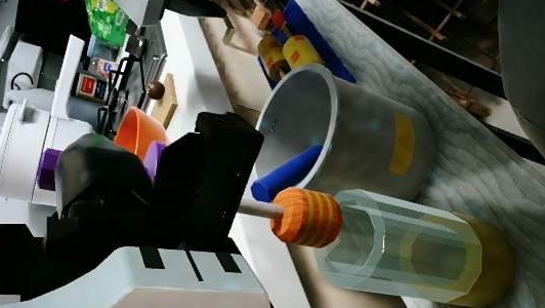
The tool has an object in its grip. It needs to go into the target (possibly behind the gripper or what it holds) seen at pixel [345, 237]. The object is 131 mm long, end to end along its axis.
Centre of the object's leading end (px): [328, 222]
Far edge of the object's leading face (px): [315, 219]
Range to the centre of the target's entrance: 20.6 cm
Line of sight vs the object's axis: 56°
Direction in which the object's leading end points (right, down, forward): [0.94, 0.19, 0.28]
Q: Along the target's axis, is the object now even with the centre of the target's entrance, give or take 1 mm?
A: No
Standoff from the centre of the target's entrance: 6.5 mm
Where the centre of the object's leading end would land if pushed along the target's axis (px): [339, 224]
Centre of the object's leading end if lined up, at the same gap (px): [334, 235]
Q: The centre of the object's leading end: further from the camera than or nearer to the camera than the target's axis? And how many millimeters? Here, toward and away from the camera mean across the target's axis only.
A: 5.6 mm further
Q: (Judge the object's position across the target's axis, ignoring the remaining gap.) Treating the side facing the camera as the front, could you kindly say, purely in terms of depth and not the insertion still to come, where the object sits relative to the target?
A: Behind it
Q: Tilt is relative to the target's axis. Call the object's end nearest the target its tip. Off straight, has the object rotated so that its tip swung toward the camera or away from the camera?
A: Toward the camera
